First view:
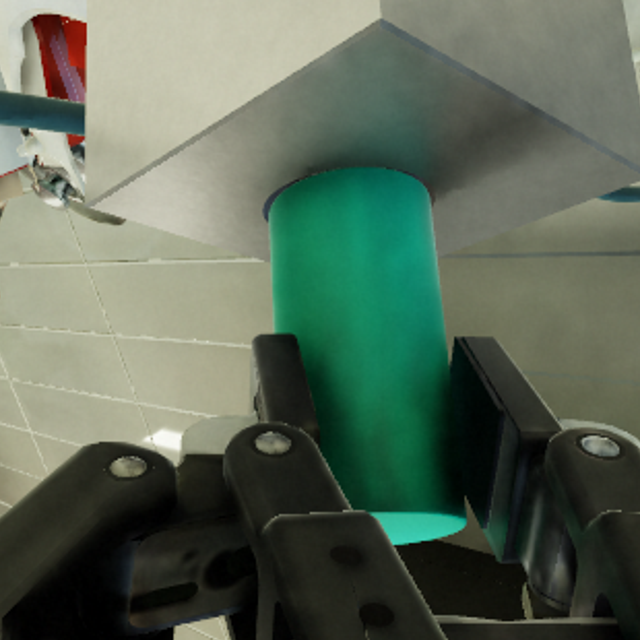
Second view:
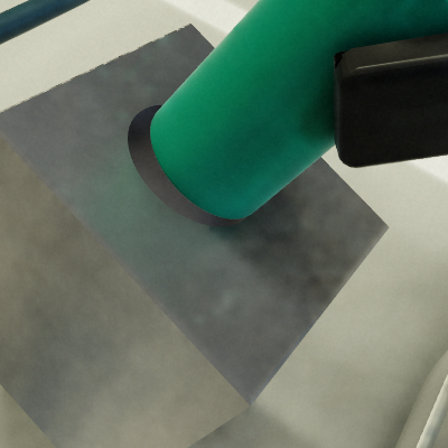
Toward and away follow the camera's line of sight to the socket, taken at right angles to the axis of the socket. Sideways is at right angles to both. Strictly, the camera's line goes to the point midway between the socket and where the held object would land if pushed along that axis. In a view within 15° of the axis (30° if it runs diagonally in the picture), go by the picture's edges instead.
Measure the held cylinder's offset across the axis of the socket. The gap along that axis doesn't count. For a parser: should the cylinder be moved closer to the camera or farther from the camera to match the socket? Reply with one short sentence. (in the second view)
It should be moved closer to the camera.
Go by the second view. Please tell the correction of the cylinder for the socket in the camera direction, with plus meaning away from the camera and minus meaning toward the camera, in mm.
-2 mm
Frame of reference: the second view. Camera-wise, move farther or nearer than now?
Nearer
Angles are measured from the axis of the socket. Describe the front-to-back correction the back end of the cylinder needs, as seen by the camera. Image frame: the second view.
Leaning toward the camera
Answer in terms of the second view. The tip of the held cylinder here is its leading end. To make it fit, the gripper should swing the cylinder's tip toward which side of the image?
Right
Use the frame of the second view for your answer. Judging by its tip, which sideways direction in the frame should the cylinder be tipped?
Right
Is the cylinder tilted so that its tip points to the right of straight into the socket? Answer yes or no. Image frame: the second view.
no
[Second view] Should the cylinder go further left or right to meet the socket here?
left
